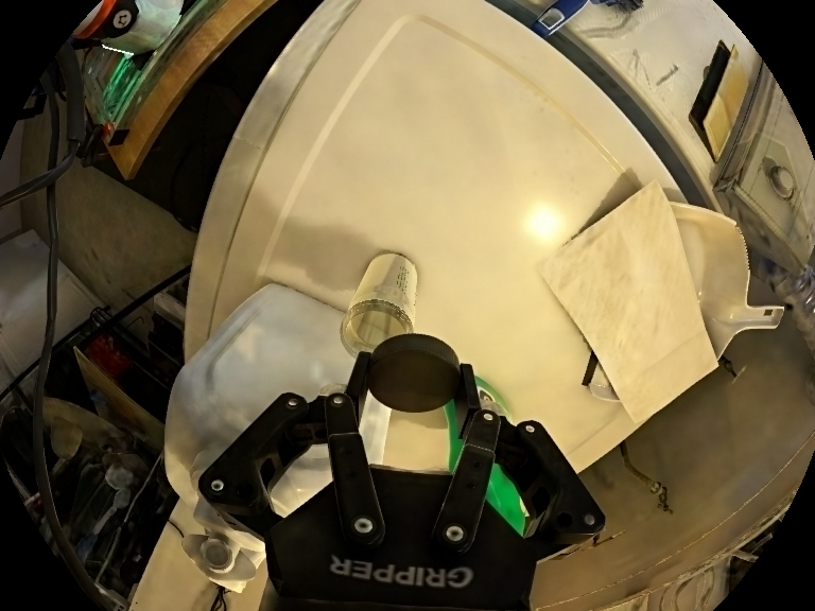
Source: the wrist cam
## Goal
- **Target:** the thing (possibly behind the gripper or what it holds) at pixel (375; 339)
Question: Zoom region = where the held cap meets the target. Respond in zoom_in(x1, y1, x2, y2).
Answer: zoom_in(350, 230, 590, 470)
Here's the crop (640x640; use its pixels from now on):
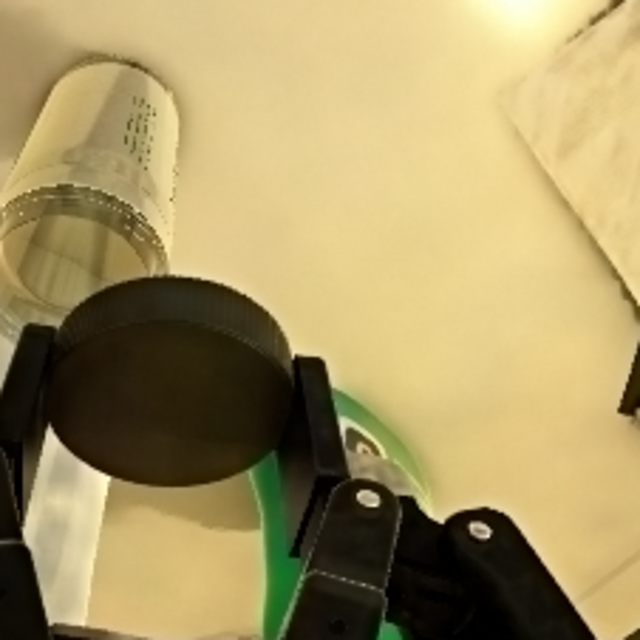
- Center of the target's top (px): (67, 290)
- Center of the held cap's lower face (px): (170, 369)
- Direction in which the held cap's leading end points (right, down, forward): [0.04, -0.54, 0.84]
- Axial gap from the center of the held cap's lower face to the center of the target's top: 19.2 mm
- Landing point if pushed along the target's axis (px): (173, 316)
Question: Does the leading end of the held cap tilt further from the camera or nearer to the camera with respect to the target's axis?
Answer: Nearer
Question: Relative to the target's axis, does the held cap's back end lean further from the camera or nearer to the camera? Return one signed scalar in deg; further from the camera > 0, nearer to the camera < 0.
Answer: 4.8
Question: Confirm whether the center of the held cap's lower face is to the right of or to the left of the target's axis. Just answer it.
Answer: Right
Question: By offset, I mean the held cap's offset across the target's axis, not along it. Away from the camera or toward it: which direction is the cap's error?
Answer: Away from the camera.
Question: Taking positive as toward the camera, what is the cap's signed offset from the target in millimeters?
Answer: -2.6 mm
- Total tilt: 5.0 degrees
